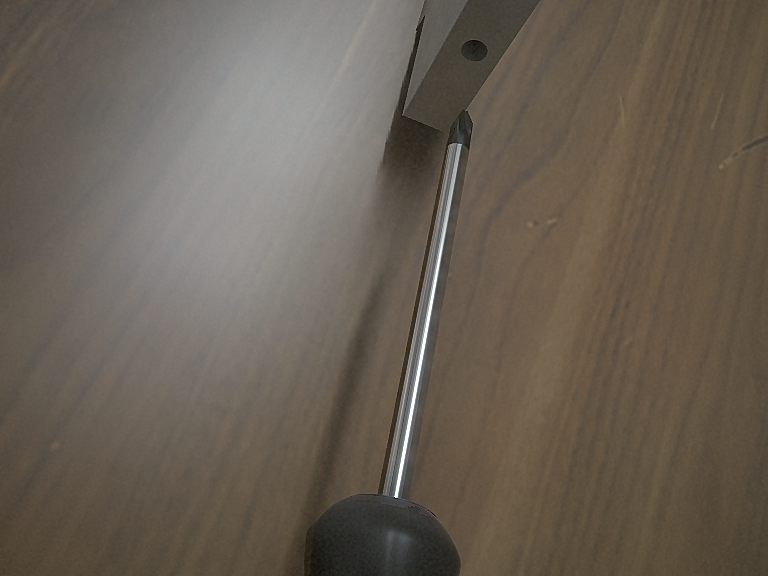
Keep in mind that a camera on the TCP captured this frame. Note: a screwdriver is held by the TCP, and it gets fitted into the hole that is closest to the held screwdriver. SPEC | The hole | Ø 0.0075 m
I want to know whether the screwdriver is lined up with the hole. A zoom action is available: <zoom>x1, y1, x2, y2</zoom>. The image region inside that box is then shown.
<zoom>390, 0, 580, 190</zoom>
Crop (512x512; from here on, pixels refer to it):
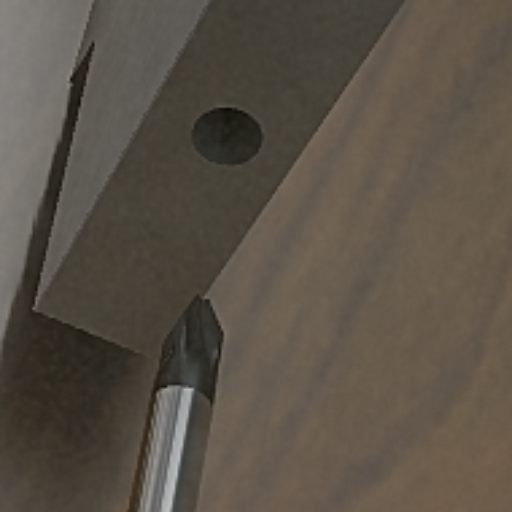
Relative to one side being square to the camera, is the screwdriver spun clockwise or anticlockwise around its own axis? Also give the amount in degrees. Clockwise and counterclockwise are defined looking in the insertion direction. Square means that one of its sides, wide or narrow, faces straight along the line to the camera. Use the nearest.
clockwise, 18 deg
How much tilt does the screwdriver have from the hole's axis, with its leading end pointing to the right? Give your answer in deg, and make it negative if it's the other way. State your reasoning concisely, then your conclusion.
Leading end at (200, 301)
10 mm back along its center line: (186, 377)
If it were straight, that would be at (187, 378)
The difference has a component of 1.6 px to the left
At about 10.73 px/mm, that's 1.6 / 10.73 = 0.1 mm
Its tail end leans asin(0.1 / 10) = 1° that way, so its leading end points to the right
Final answer: 1
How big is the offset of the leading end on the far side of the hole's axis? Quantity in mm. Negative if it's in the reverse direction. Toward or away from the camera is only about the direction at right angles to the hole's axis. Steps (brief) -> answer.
Leading end at (200, 301), hole at (227, 136)
Gap along the axis ≈ 26.3 mm
Pushed straight in, it lands at (231, 118)
Its miss has a component of 18.9 px nearer to the camera
Scale that way ≈ 7.88 px/mm
Offset = 18.9 / 7.88 = 2.4 mm
Final answer: -2.4
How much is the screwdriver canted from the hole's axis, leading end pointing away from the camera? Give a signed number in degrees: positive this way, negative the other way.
0
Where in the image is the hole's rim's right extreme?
(262, 142)
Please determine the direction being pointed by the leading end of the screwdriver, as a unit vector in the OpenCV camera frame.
[0.19, -0.84, 0.51]
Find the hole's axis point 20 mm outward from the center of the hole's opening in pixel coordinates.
(204, 272)
